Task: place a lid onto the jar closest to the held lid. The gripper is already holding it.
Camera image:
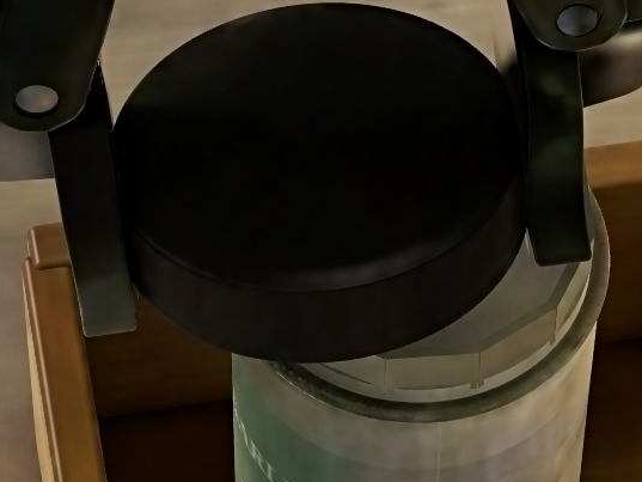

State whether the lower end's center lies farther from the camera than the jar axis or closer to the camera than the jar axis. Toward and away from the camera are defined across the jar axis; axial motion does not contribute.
Closer
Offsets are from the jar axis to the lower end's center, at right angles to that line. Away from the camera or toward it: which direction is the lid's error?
Toward the camera.
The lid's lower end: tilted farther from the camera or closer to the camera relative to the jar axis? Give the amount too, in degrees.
Closer, 11°
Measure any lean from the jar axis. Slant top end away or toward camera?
toward
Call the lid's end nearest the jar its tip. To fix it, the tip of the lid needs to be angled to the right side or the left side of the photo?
It needs to be angled to the left side.
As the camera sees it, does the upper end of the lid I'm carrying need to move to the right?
Yes
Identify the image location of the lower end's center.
[323, 212]
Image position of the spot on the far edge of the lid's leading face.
[331, 70]
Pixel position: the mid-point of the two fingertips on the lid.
[328, 257]
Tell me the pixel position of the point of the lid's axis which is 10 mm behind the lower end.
[317, 153]
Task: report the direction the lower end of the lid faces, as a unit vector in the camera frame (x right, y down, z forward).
[0.04, 0.72, 0.69]
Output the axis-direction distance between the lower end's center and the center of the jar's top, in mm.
6 mm
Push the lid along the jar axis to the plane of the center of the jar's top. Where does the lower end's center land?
[323, 239]
